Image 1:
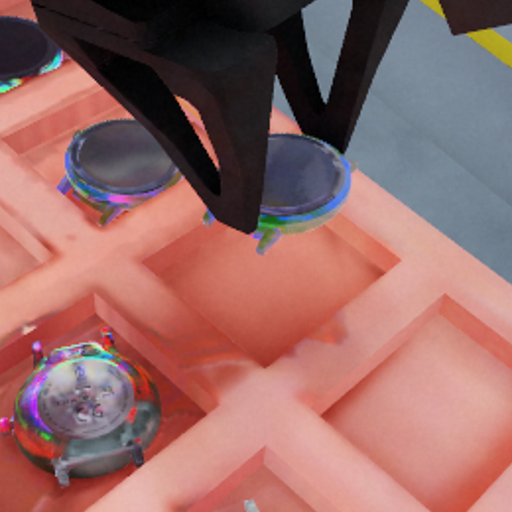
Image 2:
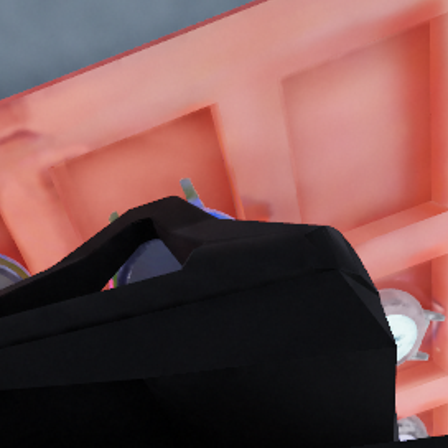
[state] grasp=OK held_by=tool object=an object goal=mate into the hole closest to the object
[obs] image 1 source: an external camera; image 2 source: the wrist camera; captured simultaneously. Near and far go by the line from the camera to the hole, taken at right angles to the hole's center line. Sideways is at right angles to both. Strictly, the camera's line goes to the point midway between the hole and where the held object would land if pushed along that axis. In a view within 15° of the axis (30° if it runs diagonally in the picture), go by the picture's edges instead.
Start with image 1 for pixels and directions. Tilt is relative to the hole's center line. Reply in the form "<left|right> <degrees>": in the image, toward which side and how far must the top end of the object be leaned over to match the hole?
right 6

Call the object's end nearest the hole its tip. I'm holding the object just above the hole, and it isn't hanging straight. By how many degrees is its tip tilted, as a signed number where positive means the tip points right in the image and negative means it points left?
6°

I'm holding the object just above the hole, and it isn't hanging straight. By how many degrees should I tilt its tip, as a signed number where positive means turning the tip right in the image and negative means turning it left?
-6°

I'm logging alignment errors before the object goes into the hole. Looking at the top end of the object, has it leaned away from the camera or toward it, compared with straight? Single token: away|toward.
away

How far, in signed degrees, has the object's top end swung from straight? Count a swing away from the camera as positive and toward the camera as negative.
+3°
